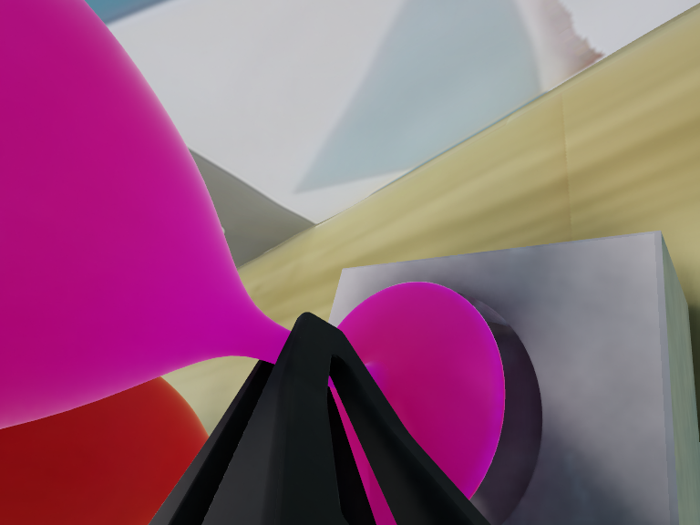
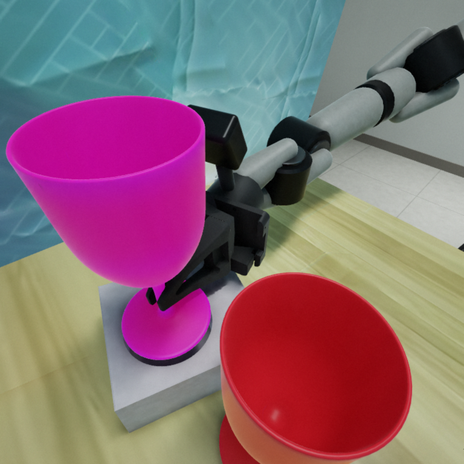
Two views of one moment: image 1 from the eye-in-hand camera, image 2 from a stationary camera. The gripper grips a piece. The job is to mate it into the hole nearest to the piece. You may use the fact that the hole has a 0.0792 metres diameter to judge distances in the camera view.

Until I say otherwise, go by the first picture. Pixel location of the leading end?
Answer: [387, 393]
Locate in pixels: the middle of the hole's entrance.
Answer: [414, 402]
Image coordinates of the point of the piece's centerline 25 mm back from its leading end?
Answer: [330, 368]
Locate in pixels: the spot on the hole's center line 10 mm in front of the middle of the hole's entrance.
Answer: [396, 396]
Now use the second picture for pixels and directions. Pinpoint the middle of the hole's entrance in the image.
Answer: [168, 321]
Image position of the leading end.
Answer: [167, 315]
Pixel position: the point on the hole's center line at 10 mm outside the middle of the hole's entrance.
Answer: [167, 315]
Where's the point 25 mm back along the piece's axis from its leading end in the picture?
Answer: [162, 300]
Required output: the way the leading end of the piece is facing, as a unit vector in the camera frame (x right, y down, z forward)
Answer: [-0.02, 0.71, 0.70]
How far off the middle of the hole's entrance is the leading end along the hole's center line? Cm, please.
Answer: 1.22 cm
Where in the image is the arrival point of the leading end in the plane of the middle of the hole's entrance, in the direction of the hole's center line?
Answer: [168, 323]
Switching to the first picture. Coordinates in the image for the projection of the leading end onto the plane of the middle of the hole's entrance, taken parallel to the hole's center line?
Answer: [410, 401]
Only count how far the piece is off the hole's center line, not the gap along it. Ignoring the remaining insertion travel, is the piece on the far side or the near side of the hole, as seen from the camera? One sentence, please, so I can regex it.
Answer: It is on the far side.
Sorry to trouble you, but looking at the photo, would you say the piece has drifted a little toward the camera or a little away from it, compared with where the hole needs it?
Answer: away
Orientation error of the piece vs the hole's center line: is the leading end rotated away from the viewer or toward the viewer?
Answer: toward
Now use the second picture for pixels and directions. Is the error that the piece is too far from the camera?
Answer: No
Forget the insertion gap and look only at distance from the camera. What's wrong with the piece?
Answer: Too close to the camera.
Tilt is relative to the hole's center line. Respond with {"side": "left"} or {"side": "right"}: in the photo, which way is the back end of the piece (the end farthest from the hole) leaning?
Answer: {"side": "left"}
